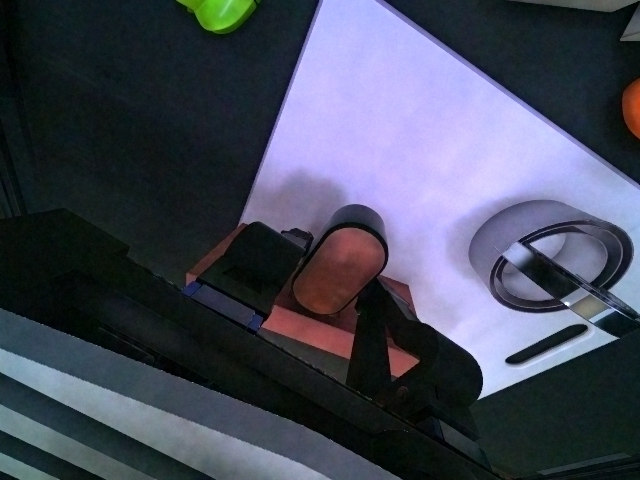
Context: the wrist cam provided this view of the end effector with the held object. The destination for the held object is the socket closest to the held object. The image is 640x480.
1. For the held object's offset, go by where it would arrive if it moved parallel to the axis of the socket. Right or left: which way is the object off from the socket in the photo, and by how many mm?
Left, 3.8 mm
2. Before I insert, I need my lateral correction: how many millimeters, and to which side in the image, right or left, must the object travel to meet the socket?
3.8 mm, right
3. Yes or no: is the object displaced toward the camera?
Yes
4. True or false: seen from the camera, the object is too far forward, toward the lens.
True
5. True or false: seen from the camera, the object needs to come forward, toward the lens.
False
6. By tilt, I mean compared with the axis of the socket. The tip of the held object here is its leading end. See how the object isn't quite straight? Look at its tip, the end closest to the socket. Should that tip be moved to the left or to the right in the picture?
Right
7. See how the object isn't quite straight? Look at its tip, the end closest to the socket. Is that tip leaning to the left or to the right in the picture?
Left
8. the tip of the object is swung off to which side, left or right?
left
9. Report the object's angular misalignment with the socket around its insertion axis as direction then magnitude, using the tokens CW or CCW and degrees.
CW 3
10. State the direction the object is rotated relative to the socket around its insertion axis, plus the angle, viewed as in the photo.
clockwise, 3°
